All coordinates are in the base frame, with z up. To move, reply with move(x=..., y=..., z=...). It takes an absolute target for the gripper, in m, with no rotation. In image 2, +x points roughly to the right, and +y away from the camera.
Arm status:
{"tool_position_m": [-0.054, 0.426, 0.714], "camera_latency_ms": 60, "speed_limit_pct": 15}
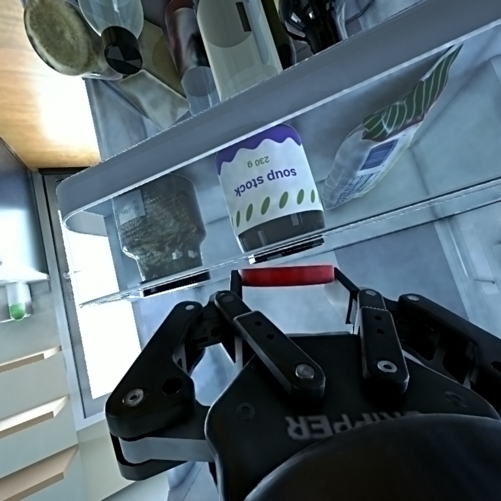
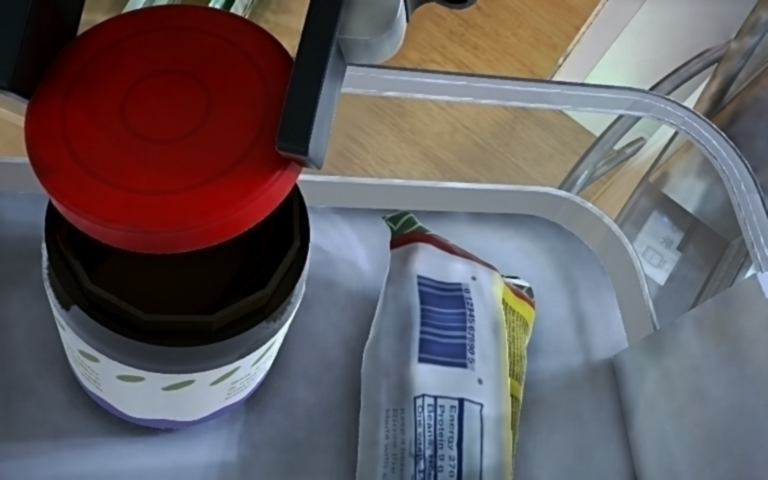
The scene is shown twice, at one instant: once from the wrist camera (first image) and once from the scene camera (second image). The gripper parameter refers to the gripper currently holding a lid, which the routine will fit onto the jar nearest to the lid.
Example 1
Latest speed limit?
15%
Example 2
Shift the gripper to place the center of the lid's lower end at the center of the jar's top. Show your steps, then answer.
Now at [-0.054, 0.426, 0.714]
Move by [0.002, -0.016, -0.009]
x: -0.054 + 0.002 = -0.052
y: 0.426 - 0.016 = 0.410
z: 0.714 - 0.009 = 0.705
Answer: move(x=-0.052, y=0.410, z=0.705)
